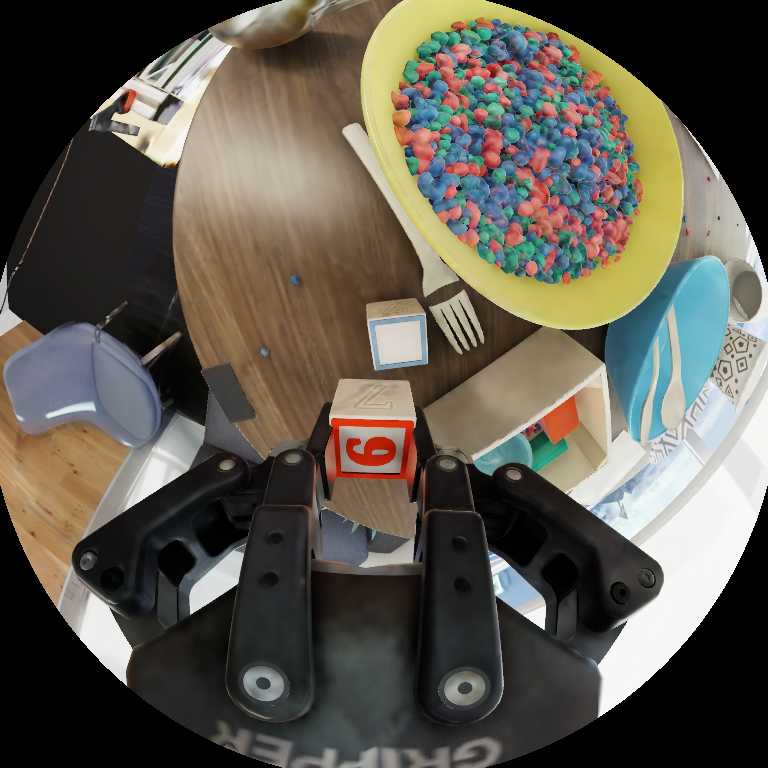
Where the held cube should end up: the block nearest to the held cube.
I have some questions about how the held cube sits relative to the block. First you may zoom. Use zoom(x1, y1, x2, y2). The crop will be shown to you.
zoom(250, 300, 490, 540)
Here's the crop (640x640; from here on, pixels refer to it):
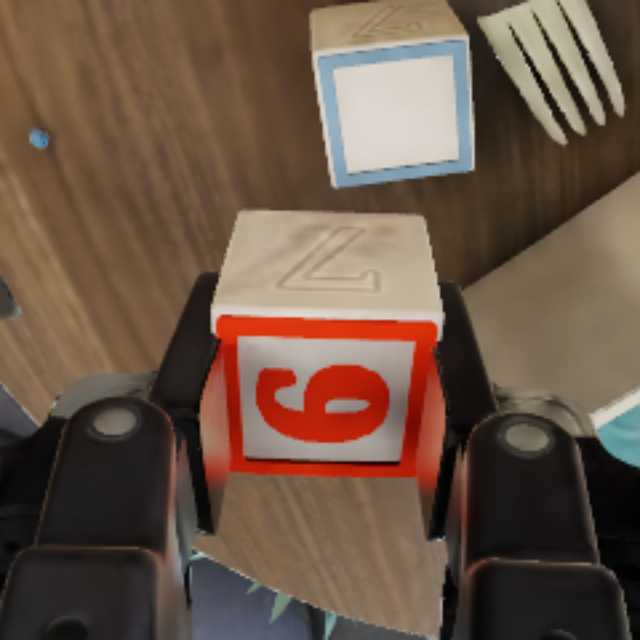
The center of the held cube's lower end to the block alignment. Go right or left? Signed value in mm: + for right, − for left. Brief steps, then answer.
Leading end at (328, 289), block at (399, 116)
Gap along the axis ≈ 29.6 mm
Pushed straight on, it lands at (322, 199)
Its miss has a component of 89.4 px left
Scale that way ≈ 5.03 px/mm
Offset = 89.4 / 5.03 = 17.8 mm
So: 17.8
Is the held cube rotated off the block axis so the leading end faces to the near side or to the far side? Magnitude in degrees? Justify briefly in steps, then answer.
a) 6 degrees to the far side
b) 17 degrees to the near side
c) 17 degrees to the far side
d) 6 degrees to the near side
If it were straight, the held cube would be seen about 38° from end-on
It's seen about 32° from end-on
Its back end leans 38 - 32 = 6° to the near side, so its leading end points to the far side
So: a
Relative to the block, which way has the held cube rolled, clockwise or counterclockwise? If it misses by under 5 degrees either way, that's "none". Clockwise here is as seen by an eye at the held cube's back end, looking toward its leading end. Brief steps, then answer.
Across its leading end, its midline runs from (240, 286) to (416, 291)
Matched to the block, that would run from (241, 298) to (416, 279)
So it's rolled about 9° clockwise
So: Clockwise
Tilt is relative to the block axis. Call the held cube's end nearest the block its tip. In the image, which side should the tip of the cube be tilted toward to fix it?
Left
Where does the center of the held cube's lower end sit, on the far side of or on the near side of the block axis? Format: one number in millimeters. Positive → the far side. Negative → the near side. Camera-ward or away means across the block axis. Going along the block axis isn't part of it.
15.7
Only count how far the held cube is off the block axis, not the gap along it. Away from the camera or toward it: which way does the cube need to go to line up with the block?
toward
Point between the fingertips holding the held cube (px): (326, 324)
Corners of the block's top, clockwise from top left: (315, 57), (467, 39), (473, 171), (335, 189)
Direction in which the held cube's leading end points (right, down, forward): [-0.02, -0.46, 0.89]
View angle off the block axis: 26 degrees
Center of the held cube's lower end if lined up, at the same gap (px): (422, 194)
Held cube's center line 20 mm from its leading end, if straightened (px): (334, 371)
